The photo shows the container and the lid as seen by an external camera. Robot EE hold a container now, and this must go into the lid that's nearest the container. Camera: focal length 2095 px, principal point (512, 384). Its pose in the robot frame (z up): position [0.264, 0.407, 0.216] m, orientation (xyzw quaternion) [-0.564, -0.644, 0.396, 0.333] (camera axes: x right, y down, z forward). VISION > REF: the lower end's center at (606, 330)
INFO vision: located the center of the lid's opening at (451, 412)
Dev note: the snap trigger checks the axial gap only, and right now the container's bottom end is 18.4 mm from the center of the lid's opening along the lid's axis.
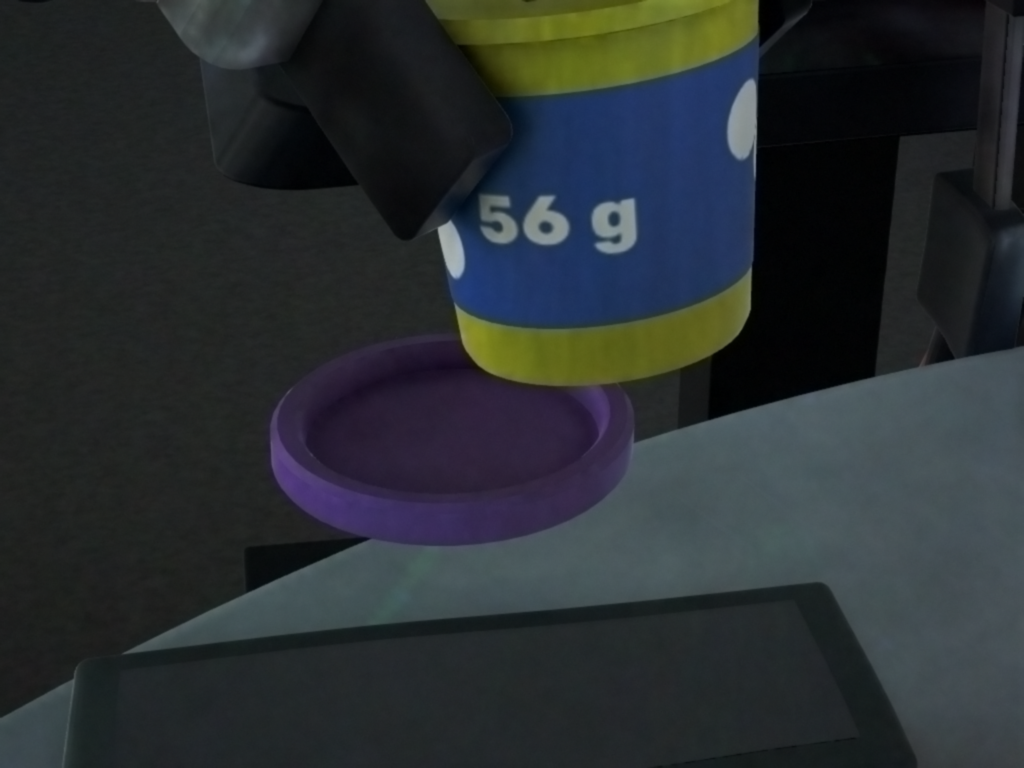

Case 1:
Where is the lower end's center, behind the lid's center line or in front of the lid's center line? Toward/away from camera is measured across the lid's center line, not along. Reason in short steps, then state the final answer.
Lower end at (606, 330), lid at (451, 412)
Gap along the axis ≈ 18.4 mm
Pushed straight in, it lands at (606, 454)
Its miss has a component of 44.9 px toward the viewer
Scale that way ≈ 3.56 px/mm
Offset = 44.9 / 3.56 = 12.6 mm
Answer: In front
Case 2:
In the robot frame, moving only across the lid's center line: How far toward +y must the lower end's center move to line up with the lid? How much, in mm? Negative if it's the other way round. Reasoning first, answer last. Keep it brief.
Move to the right ≈ -21.1 mm, along [-0.15, 0.99, 0.00]
Move away from the viewer ≈ 12.6 mm, along [-0.99, -0.15, 0.00]
y: -21.1 × 0.99 + 12.6 × -0.15 = -22.8 mm
Answer: -22.8
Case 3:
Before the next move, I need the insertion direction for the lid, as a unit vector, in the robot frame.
[0.00, 0.00, -1.00]
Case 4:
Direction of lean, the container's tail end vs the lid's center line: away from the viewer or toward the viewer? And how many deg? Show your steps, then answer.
If it were straight, the container would be seen about 64° from end-on
It's seen about 69° from end-on
Its tail end leans 69 - 64 = 5° away from the viewer, so its lower end points toward the viewer
Answer: 5° away
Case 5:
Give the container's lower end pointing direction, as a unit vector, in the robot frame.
[0.08, 0.13, -0.99]
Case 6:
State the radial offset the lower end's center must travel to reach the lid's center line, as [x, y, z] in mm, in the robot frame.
[-9.4, -22.7, 0.0]
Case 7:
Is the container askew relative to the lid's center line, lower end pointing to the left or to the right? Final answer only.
Right
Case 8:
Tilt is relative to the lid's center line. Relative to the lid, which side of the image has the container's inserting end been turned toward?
Right
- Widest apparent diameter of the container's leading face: 289 px
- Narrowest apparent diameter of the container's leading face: 104 px
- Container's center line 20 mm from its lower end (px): (588, 182)
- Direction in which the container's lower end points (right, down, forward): [0.13, 0.92, 0.37]
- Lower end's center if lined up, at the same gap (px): (446, 291)
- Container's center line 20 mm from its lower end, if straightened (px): (607, 186)
